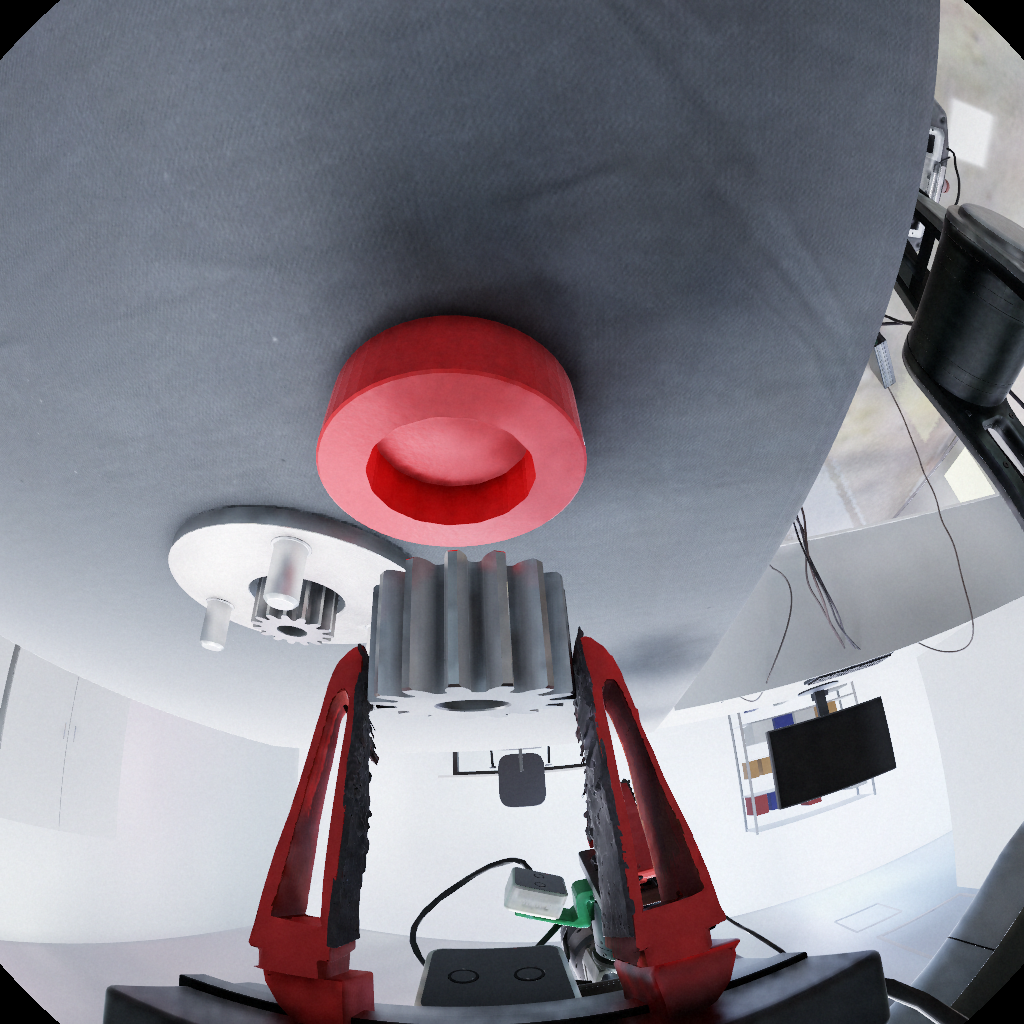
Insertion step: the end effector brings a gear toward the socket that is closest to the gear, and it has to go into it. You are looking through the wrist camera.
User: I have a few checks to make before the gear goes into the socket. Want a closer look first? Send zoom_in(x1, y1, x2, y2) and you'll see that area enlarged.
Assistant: zoom_in(350, 340, 780, 770)
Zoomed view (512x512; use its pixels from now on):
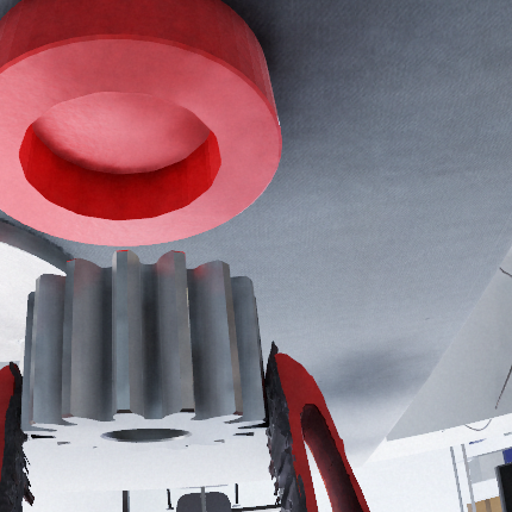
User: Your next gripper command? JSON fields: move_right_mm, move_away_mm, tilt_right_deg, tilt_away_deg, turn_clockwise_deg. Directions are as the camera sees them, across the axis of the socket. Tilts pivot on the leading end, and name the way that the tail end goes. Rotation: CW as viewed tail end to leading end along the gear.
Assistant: {"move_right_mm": -4.8, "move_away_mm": 2.2, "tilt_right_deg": -1, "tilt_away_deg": -2, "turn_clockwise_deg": 0}
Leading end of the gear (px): (142, 301)
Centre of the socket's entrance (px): (119, 164)
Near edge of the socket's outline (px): (119, 91)
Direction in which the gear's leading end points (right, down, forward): [-0.06, -0.84, 0.53]
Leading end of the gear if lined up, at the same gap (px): (116, 306)
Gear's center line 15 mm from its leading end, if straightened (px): (143, 377)
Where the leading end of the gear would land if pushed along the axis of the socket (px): (141, 159)
